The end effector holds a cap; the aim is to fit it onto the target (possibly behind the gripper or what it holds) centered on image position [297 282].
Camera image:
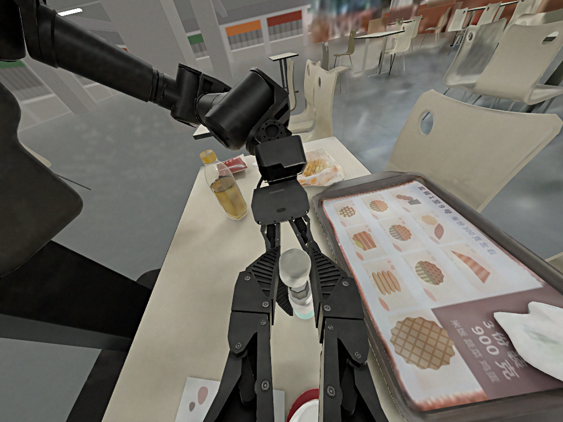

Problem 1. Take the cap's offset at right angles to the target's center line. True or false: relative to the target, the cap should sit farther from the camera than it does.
True

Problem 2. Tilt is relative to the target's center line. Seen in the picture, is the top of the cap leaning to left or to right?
right
